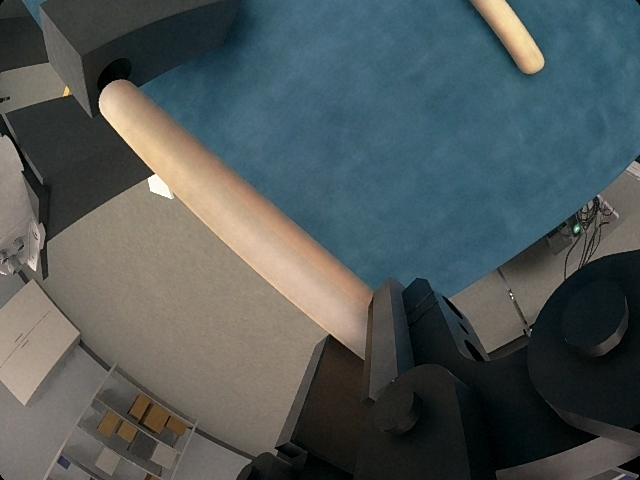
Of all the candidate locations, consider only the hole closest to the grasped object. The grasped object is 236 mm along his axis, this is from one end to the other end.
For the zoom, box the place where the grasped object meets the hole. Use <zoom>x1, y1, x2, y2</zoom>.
<zoom>40, 20, 210, 190</zoom>
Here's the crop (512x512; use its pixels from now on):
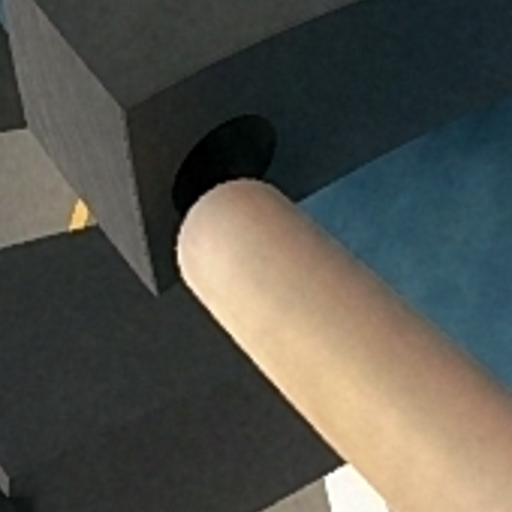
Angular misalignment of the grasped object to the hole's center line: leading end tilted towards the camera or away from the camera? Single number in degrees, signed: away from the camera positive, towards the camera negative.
16
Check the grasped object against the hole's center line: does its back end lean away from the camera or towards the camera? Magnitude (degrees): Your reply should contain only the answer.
16° towards
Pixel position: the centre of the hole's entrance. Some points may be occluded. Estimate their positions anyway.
(225, 169)
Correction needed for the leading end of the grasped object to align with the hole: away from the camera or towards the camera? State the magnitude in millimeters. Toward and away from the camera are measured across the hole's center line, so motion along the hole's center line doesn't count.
0.1 mm towards
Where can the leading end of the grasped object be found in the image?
(219, 224)
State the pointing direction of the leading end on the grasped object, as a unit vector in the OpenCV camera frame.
[-0.75, -0.66, 0.01]
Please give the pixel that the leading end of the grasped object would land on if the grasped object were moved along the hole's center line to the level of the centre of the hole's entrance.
(196, 198)
